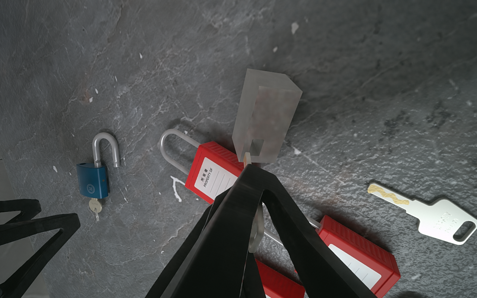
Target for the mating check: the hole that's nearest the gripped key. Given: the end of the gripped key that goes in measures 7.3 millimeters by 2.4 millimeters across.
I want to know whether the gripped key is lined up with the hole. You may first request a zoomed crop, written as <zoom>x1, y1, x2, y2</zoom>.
<zoom>180, 100, 280, 200</zoom>
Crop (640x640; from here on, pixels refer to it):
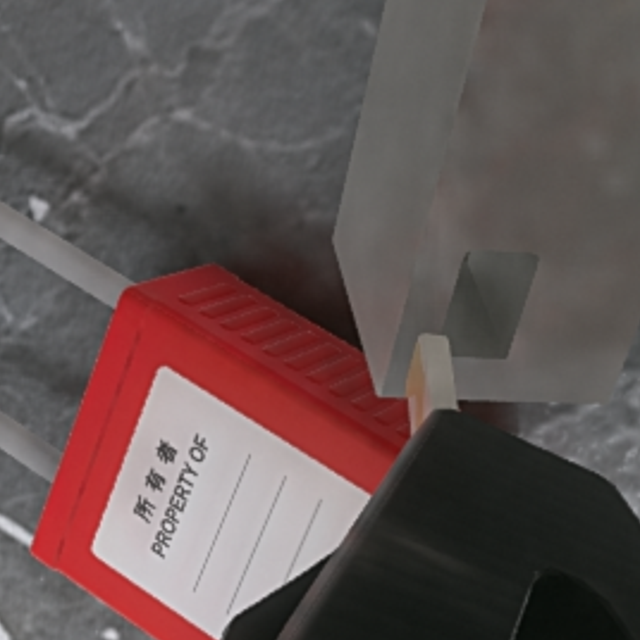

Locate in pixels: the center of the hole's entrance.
(487, 306)

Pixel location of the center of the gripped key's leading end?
(425, 354)

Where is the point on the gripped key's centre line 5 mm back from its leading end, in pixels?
(429, 392)

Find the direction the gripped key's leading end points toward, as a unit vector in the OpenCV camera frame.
[-0.04, -0.63, 0.78]

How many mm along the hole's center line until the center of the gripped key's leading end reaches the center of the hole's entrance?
2.8 mm

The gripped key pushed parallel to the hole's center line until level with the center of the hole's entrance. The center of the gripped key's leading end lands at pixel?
(418, 334)

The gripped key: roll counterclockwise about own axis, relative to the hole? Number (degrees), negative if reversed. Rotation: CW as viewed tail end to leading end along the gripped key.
0.9

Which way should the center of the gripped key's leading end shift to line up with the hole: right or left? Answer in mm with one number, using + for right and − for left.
6.6

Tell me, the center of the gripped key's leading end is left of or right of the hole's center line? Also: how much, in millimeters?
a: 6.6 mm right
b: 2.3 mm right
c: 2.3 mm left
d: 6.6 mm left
d

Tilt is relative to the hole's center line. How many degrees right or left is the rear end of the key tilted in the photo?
8.0° left.
